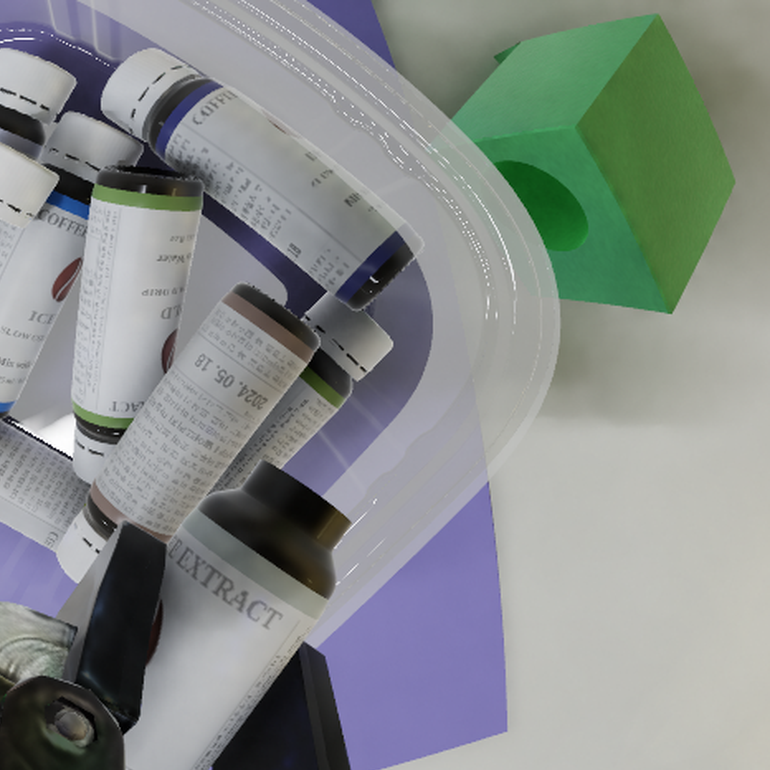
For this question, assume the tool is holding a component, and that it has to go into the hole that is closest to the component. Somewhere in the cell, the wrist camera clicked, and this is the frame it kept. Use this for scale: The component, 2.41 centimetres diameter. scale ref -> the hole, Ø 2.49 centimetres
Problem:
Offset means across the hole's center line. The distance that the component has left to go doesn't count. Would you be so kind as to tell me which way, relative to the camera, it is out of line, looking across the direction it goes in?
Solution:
Toward the camera
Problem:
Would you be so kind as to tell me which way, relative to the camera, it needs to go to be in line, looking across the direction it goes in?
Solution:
Away from the camera
